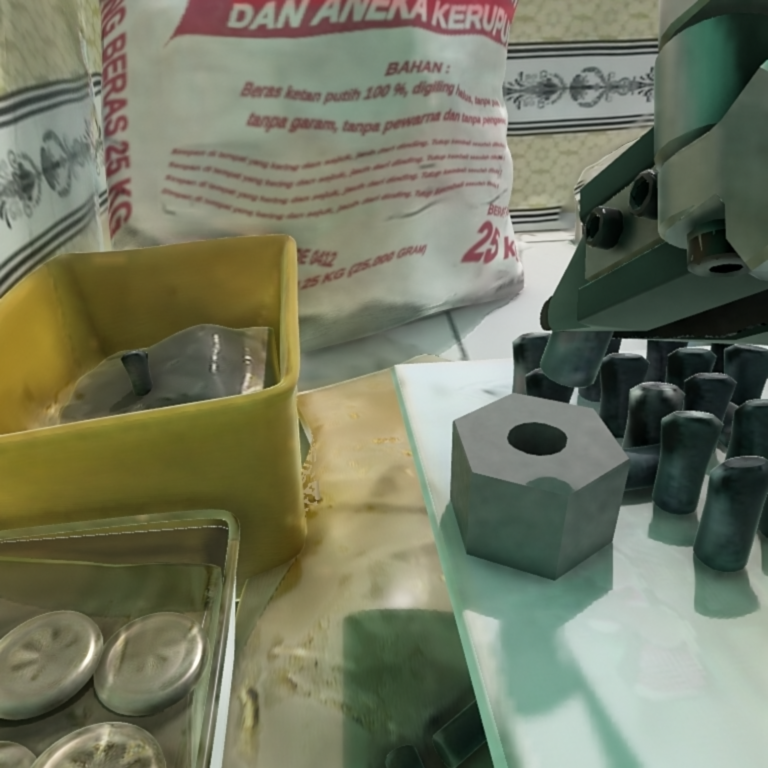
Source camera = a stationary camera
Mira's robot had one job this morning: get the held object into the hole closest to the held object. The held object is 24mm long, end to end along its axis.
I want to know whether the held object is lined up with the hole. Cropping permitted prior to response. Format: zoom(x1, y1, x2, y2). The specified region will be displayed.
zoom(470, 280, 690, 500)
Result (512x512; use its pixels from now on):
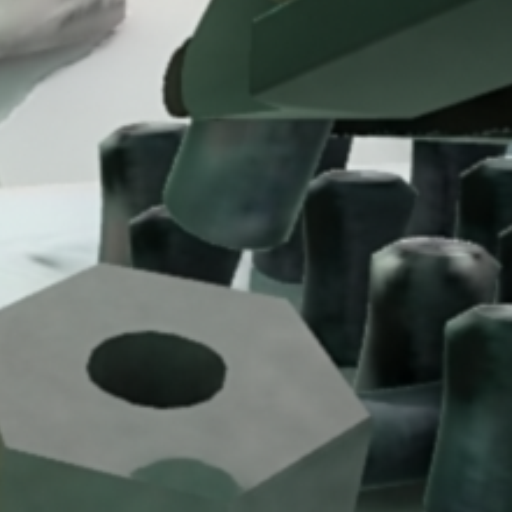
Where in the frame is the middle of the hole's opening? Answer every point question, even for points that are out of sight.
(156, 367)
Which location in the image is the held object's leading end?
(222, 220)
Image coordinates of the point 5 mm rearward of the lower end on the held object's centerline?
(242, 170)
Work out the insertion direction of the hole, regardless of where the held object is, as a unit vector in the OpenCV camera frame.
[0.03, 0.86, 0.51]
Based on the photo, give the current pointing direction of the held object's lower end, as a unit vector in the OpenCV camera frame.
[-0.19, 0.85, 0.49]
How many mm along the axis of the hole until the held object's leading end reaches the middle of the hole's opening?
20.6 mm
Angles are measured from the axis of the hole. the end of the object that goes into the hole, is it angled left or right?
left
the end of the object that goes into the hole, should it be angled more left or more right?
right
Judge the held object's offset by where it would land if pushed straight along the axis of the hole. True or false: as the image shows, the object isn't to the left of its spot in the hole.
True
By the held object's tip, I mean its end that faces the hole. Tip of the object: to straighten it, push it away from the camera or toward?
Away
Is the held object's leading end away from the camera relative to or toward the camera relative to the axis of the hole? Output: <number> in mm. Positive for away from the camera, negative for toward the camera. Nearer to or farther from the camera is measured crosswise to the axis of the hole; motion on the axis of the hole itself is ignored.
-5.5
